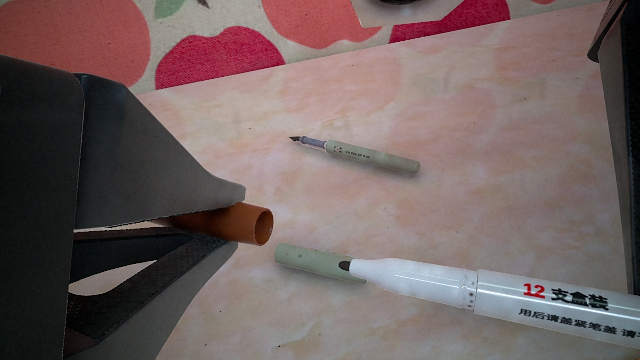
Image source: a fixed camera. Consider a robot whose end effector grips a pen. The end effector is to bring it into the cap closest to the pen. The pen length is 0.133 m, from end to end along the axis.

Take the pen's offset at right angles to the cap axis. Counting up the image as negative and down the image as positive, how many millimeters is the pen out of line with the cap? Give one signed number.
+5 mm
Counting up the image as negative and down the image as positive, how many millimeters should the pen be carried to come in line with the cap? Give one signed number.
-5 mm
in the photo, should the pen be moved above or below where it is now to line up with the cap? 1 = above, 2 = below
1
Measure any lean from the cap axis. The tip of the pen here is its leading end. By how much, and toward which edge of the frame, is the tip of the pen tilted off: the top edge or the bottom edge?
2° toward the bottom edge
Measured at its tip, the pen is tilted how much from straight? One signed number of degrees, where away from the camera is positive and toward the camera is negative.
-3°
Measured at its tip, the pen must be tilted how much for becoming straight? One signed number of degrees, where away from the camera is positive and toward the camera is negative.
+3°
